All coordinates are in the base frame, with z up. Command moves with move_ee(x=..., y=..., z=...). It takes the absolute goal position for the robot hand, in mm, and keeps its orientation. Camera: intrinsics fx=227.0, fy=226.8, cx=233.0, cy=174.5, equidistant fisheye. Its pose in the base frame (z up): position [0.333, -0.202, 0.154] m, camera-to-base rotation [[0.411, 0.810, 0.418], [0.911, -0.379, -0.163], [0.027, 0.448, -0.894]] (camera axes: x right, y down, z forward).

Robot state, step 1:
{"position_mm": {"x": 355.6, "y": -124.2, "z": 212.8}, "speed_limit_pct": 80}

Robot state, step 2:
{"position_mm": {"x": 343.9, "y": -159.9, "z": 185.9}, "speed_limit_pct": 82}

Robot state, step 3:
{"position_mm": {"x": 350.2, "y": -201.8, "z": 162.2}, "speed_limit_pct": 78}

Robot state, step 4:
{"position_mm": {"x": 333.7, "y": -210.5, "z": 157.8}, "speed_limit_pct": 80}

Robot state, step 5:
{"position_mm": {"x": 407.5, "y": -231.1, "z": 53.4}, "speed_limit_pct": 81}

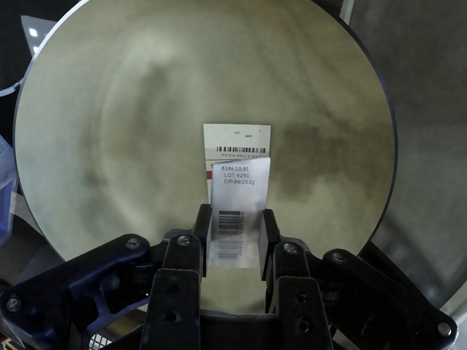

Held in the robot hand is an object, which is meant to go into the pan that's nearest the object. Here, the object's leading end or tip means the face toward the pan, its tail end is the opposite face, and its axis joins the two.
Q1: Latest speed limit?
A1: 81%
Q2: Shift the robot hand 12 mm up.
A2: move_ee(x=407.5, y=-231.1, z=65.4)
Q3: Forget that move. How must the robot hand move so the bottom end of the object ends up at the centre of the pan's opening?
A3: move_ee(x=399.5, y=-258.7, z=46.1)
